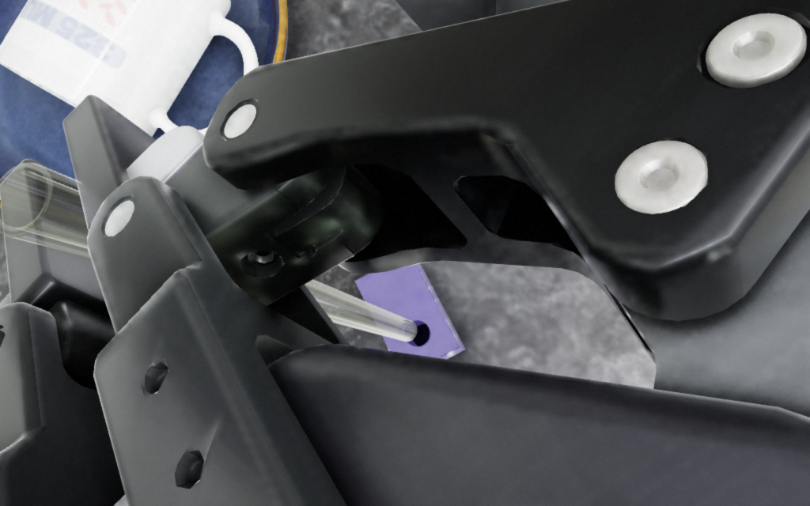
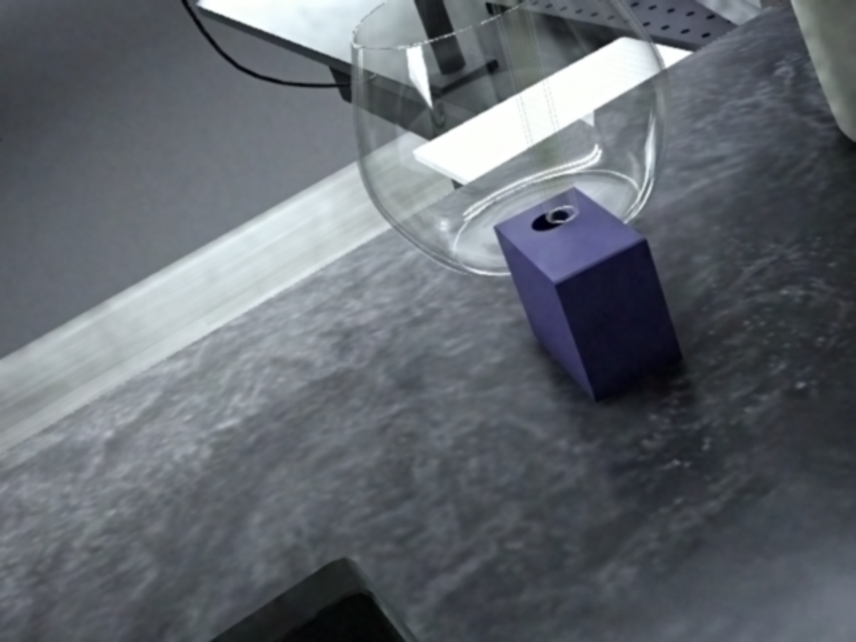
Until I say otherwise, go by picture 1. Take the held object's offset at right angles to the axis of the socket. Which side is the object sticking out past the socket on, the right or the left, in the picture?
left
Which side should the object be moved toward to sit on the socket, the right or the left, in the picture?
right
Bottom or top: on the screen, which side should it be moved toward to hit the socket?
bottom
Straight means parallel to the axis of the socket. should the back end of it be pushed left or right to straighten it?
right
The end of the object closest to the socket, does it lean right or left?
It leans right.
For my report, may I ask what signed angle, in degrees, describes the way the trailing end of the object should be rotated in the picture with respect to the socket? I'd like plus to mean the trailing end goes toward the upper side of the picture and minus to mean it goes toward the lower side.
-2°
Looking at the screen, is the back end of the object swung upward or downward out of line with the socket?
upward
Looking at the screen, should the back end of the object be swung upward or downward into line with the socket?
downward
